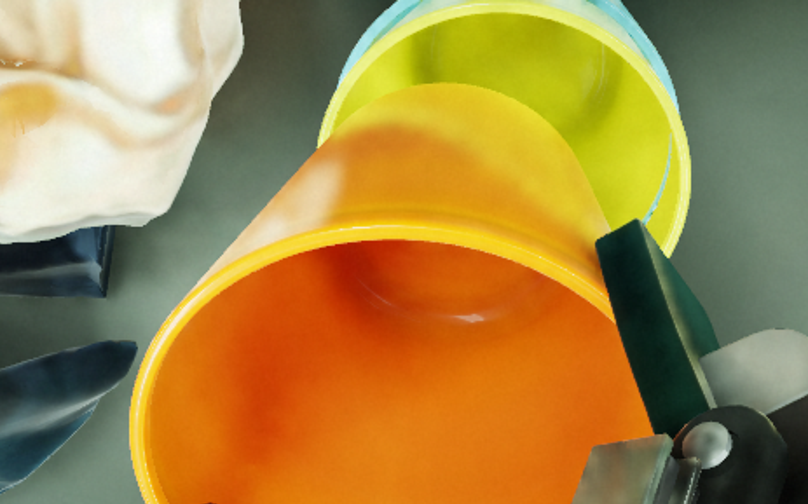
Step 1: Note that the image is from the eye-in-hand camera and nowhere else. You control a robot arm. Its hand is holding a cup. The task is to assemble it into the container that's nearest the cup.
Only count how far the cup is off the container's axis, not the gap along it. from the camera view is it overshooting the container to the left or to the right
to the left
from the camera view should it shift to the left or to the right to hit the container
to the right
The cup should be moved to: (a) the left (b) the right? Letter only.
b
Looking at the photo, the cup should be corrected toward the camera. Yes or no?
Yes
